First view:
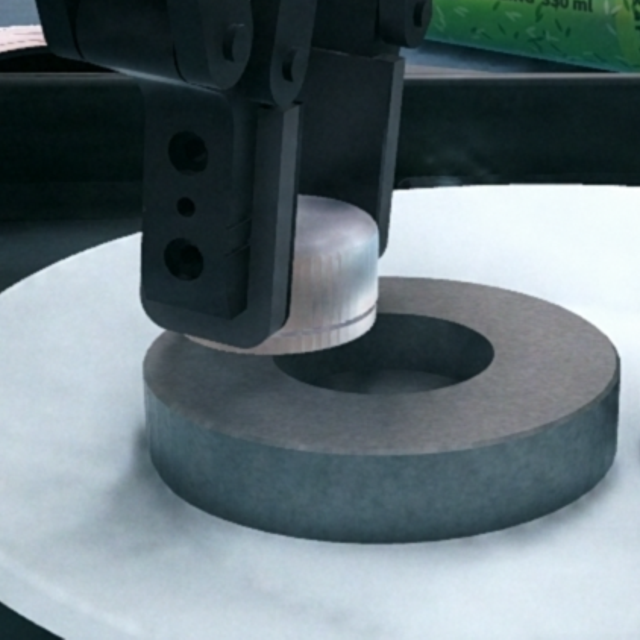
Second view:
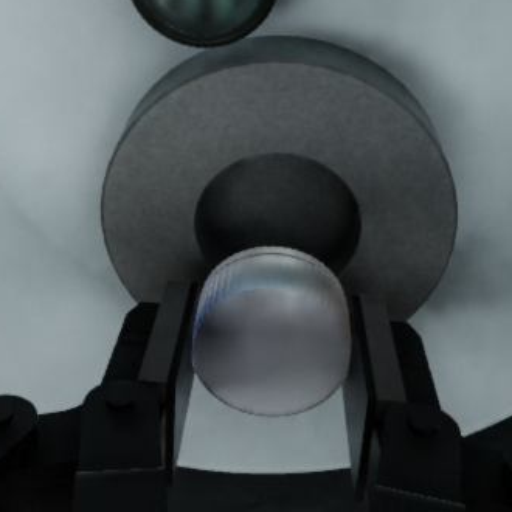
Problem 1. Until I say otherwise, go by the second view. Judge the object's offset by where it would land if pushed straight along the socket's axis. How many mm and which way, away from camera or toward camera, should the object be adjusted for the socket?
18.8 mm toward the camera.

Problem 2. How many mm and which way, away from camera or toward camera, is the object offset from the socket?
18.8 mm away from the camera.
